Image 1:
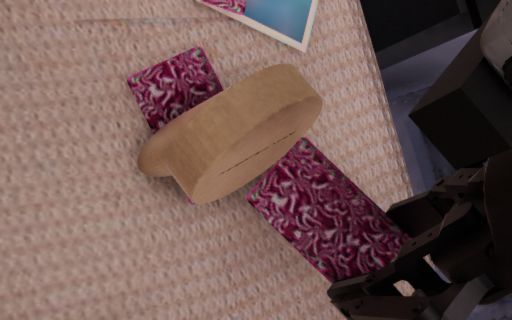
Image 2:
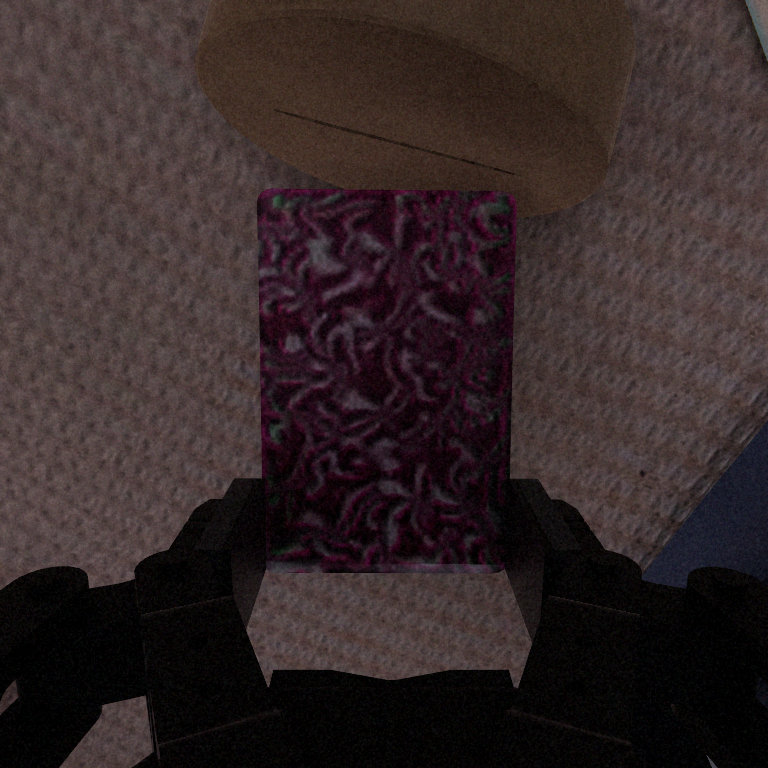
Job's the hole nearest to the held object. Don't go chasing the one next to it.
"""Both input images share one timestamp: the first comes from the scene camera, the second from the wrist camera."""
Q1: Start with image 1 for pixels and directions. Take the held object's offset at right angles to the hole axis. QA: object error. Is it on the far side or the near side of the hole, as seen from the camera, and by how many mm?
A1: Near side, 3.6 mm
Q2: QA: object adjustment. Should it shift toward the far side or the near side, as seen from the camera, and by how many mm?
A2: Far side, 3.6 mm
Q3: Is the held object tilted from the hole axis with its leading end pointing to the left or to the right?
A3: left
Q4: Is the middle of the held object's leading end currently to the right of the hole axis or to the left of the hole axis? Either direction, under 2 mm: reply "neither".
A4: right
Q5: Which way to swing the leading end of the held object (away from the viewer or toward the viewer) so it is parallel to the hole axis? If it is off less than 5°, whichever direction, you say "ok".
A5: away
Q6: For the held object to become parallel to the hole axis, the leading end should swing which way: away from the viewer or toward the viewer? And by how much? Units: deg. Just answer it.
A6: away, 14.1°
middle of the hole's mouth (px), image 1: (258, 152)
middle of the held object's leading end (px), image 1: (275, 165)
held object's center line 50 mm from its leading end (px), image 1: (341, 228)
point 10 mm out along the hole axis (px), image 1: (269, 166)
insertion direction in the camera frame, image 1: [-0.60, -0.76, 0.24]
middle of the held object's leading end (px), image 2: (387, 189)
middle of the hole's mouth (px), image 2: (398, 143)
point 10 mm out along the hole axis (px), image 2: (387, 185)
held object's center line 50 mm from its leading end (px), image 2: (386, 415)
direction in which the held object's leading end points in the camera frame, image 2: [0.01, -0.99, -0.11]
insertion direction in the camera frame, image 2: [0.25, -0.97, 0.03]
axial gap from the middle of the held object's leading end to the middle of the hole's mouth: 12.3 mm
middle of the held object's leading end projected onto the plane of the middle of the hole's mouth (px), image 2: (401, 136)
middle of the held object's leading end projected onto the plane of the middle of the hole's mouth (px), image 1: (261, 148)
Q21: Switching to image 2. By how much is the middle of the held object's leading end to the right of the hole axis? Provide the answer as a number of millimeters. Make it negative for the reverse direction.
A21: 0.2
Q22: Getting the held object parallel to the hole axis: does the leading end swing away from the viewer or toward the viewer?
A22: away
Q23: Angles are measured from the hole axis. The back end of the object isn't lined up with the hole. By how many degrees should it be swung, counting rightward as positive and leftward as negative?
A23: -14.4°
